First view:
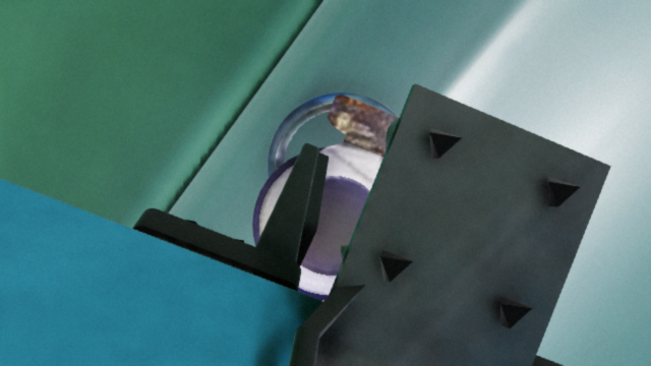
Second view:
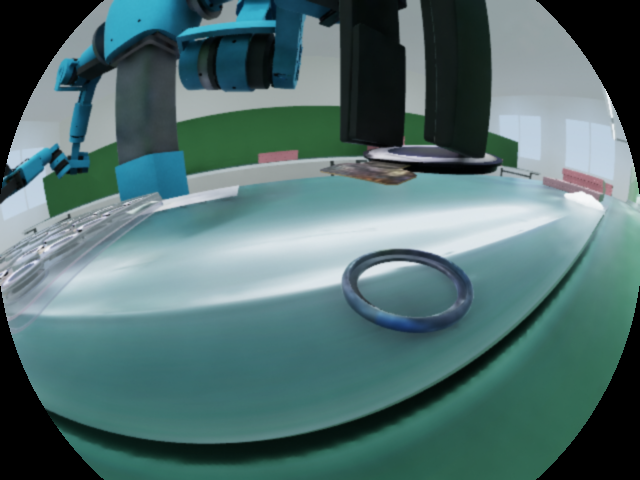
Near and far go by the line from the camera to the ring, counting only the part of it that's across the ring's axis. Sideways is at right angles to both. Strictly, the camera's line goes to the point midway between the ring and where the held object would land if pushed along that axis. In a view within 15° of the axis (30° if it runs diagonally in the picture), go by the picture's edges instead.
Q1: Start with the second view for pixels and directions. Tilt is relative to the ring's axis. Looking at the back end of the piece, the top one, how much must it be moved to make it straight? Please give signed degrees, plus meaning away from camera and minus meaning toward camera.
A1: +7°
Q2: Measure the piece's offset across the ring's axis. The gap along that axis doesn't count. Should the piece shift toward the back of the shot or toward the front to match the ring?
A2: Toward the back
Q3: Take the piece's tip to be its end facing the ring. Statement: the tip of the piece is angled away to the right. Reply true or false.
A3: true
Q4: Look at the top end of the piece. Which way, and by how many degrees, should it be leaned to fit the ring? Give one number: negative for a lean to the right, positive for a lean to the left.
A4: -2°
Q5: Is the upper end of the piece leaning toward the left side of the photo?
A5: Yes
